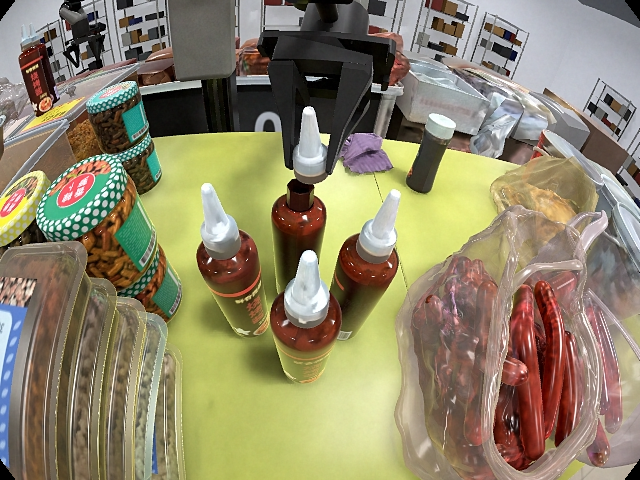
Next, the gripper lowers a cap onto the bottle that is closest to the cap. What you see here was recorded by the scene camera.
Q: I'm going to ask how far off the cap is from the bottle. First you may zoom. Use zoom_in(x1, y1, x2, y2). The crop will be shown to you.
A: zoom_in(220, 80, 370, 230)
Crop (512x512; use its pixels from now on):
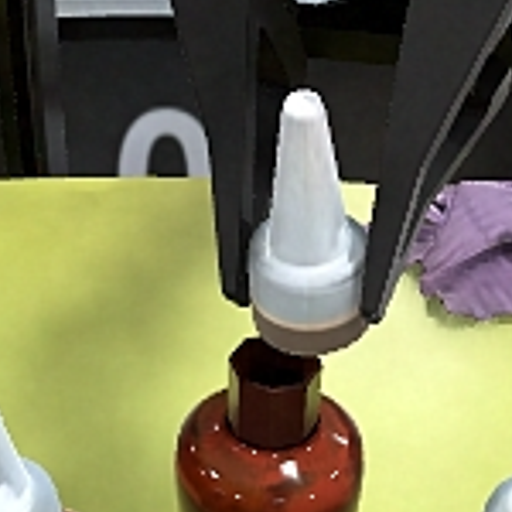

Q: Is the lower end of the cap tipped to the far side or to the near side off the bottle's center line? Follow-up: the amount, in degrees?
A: far side, 9 deg

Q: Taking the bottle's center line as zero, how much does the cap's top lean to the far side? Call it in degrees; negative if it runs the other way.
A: -9

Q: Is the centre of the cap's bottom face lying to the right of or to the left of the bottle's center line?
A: right

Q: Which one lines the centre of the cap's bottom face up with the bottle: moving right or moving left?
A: left

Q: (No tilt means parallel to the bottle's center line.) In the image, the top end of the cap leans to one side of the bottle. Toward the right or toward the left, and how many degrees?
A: Toward the left, 6°

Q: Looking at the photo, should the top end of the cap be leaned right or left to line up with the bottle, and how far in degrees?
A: Right, 6°

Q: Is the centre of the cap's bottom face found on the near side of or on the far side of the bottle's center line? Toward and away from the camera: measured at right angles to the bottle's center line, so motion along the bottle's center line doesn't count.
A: far side

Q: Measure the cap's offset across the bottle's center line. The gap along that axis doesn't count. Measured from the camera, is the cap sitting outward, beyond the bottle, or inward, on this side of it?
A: Outward

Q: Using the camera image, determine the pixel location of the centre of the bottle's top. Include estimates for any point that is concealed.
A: (275, 361)

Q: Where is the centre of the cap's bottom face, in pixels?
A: (312, 312)

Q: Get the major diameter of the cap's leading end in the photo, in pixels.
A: 121 px

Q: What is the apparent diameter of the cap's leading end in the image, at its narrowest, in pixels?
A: 85 px

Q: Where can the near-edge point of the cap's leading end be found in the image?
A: (310, 357)

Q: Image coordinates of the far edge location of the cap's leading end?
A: (314, 271)

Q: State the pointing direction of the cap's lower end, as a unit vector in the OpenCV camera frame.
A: [0.01, 0.50, 0.87]

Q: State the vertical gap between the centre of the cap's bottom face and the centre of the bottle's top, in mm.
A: 12.9 mm

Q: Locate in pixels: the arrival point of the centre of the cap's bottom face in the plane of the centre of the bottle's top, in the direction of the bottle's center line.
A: (308, 355)

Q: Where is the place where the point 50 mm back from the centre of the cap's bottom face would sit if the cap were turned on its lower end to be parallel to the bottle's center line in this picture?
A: (332, 116)

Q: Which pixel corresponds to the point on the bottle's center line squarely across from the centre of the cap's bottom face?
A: (278, 318)

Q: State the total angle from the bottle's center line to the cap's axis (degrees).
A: 11 deg
